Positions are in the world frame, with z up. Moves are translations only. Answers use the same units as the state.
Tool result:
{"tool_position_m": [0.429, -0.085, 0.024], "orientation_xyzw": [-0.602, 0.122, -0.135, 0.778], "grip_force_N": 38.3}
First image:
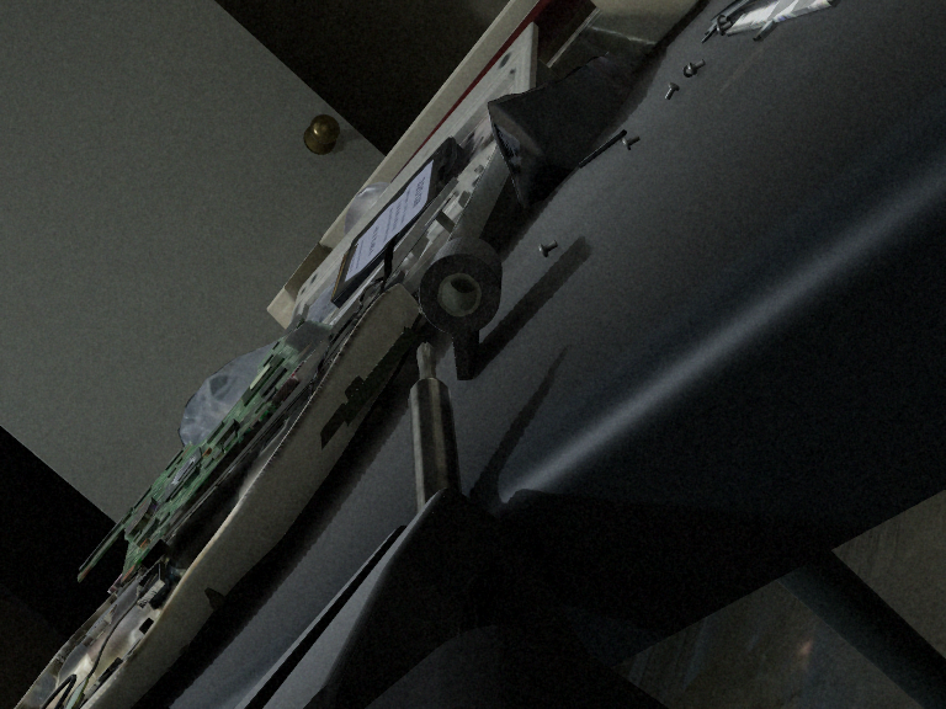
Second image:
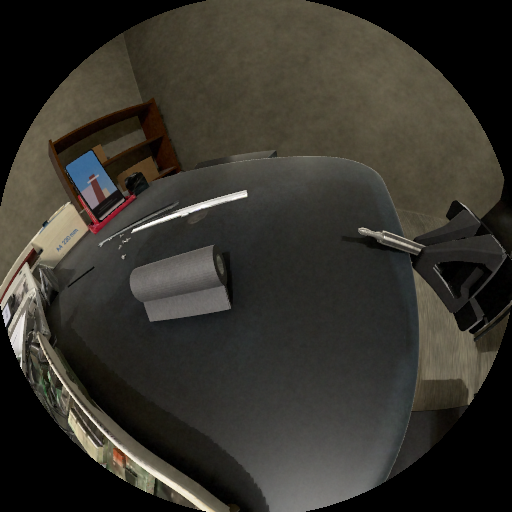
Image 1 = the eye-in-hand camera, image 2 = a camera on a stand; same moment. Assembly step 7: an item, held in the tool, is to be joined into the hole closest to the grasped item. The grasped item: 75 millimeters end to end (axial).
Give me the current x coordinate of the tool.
0.429 m
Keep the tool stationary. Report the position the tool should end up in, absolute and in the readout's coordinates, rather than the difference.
[0.429, -0.085, 0.024]
